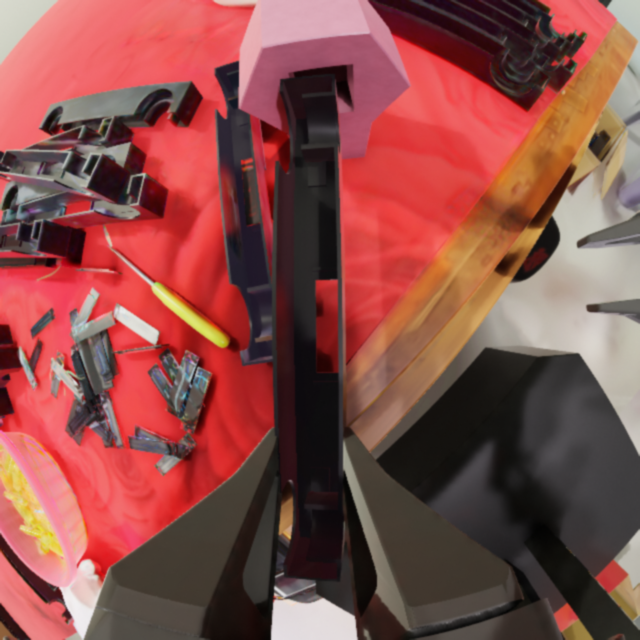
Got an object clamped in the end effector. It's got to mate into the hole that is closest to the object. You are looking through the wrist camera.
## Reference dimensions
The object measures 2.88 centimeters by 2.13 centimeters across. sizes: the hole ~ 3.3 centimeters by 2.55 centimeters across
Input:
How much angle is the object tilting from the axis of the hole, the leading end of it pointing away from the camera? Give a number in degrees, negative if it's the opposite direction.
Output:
1
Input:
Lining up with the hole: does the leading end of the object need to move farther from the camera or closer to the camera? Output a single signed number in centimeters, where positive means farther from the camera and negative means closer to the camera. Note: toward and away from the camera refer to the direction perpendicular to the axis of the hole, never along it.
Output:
0.07
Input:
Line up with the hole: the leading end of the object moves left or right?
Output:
right
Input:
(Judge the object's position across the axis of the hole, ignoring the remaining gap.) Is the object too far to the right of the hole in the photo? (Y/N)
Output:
N
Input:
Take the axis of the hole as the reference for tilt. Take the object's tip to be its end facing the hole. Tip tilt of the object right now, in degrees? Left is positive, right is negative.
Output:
-6°
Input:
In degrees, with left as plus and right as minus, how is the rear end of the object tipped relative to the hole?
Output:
+6°
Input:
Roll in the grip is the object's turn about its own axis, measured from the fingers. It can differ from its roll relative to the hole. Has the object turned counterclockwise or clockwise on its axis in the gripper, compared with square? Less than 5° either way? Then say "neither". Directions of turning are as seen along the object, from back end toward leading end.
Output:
counterclockwise
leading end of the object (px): [312, 98]
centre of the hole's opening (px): [324, 93]
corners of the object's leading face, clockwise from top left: [280, 79], [334, 73], [339, 115], [294, 119]
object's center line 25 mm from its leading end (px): [312, 143]
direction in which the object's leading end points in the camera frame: [-0.01, -1.00, 0.03]
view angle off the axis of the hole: 48°
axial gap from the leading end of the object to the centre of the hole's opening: 0.27 cm
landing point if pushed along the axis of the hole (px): [311, 93]
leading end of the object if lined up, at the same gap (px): [325, 97]
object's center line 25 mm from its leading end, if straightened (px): [318, 143]
